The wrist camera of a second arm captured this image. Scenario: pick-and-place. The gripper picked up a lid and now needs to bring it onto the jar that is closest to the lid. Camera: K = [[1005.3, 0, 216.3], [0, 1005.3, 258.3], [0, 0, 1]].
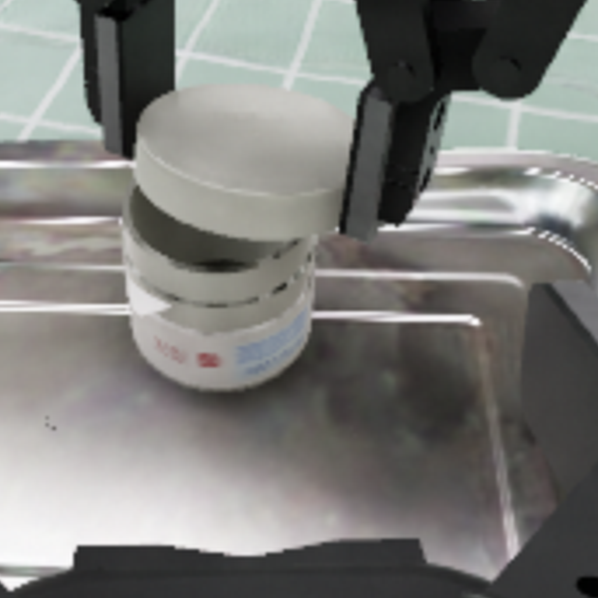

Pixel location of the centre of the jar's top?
(218, 202)
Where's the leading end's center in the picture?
(250, 176)
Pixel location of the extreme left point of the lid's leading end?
(134, 166)
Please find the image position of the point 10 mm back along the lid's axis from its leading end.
(255, 138)
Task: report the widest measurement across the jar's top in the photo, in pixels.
193 px
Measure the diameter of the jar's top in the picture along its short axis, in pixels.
133 px
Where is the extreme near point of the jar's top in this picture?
(217, 274)
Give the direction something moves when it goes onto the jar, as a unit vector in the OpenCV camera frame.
[0.02, 0.68, 0.73]
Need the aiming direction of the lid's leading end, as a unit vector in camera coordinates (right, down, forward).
[-0.10, 0.82, 0.56]
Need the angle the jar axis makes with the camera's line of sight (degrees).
46.2°
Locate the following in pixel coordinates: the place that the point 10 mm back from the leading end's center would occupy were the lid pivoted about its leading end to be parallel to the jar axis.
(250, 143)
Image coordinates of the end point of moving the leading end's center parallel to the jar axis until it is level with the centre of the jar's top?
(250, 209)
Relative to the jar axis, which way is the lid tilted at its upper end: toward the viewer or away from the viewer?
Away
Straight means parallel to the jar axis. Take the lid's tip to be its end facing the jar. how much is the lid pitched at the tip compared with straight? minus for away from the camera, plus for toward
+12.7°
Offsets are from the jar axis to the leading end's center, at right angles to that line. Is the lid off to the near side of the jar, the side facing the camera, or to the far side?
near
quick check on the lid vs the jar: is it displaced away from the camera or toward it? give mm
toward the camera, 2.4 mm
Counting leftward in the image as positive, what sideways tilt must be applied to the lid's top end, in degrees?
7.0°
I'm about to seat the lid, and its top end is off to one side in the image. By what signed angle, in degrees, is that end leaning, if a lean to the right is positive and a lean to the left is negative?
7.0°
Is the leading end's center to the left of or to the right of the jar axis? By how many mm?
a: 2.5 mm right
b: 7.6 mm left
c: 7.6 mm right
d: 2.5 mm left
c
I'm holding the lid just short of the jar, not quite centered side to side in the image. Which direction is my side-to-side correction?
Leftward.
